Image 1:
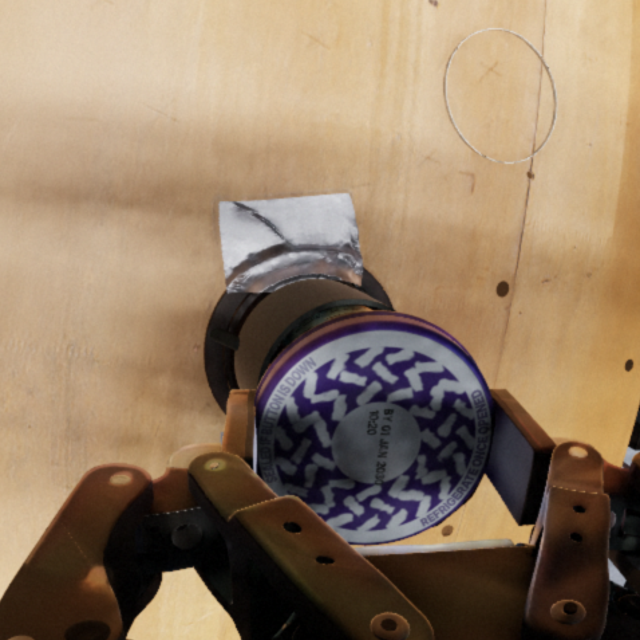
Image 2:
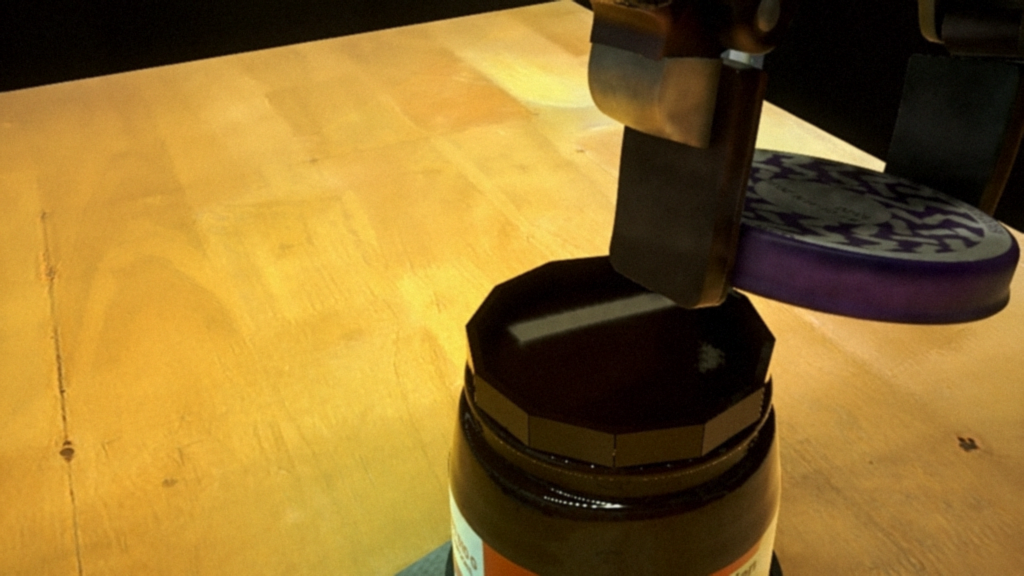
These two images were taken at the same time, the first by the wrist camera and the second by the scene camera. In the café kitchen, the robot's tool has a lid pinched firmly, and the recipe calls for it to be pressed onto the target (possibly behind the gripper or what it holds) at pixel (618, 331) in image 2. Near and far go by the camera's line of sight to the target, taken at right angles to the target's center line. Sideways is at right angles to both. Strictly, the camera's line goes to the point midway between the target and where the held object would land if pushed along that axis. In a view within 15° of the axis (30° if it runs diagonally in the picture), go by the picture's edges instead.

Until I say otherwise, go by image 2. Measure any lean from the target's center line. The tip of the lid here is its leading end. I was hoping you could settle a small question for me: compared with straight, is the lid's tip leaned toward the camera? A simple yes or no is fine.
Yes
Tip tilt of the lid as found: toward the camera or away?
As found, the tip is tilted 12° toward the camera.
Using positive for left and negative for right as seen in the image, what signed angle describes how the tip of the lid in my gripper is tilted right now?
7°
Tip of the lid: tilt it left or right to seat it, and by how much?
Right by 7°
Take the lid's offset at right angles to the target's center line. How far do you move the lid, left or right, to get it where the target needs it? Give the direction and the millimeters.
33.4 mm left
